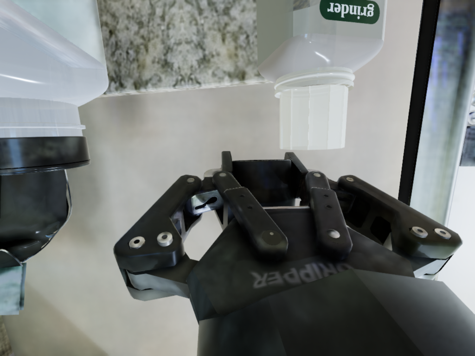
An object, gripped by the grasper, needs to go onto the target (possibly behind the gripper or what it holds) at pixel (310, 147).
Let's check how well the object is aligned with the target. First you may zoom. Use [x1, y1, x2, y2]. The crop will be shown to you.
[160, 50, 420, 310]
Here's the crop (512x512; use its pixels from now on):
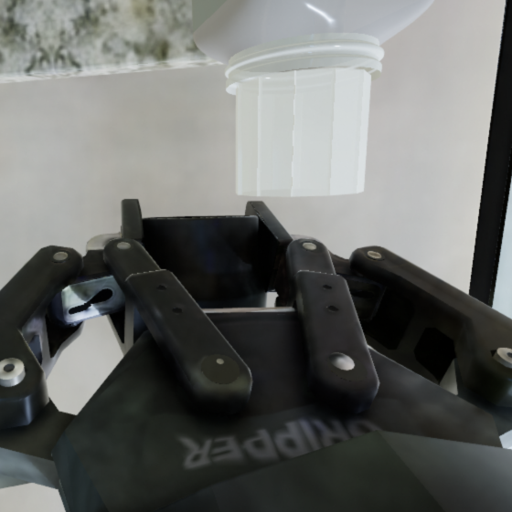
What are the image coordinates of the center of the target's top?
(296, 192)
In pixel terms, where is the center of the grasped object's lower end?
(195, 216)
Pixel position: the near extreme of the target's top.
(304, 196)
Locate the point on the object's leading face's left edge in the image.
(136, 218)
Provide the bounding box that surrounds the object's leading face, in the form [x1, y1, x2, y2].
[135, 214, 258, 218]
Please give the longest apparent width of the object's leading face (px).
123 px
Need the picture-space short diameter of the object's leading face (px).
2 px
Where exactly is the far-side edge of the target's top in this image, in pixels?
(289, 189)
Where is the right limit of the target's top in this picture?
(361, 191)
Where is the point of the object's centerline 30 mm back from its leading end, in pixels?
(196, 292)
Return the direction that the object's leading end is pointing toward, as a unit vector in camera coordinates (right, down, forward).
[-0.03, -0.99, -0.10]
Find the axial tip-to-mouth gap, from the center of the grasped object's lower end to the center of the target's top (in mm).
9 mm
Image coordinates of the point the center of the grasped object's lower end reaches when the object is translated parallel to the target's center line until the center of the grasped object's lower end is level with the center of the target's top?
(195, 193)
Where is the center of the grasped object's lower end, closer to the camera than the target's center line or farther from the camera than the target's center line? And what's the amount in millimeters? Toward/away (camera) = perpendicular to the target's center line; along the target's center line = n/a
Unclear from this view: probably between 1 mm farther and 12 mm farther. I'd look again from closer, or from another side.
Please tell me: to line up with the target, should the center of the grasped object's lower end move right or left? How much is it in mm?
right, 36 mm
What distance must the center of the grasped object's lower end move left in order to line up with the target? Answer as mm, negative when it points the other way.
-36
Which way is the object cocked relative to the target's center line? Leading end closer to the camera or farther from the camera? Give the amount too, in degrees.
farther, 6°
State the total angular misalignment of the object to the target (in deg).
6°
